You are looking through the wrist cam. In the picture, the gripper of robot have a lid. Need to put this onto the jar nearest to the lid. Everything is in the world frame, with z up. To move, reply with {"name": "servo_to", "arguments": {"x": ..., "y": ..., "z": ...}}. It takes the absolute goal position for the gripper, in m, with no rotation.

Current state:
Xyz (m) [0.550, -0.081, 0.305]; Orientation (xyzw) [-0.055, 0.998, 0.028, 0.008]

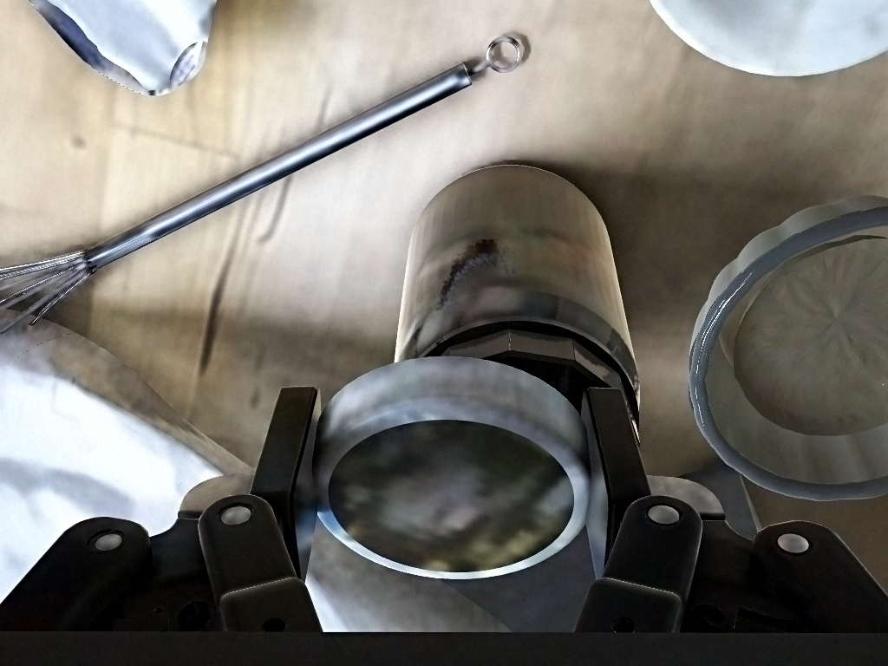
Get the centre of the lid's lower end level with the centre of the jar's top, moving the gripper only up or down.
{"name": "servo_to", "arguments": {"x": 0.550, "y": -0.081, "z": 0.299}}
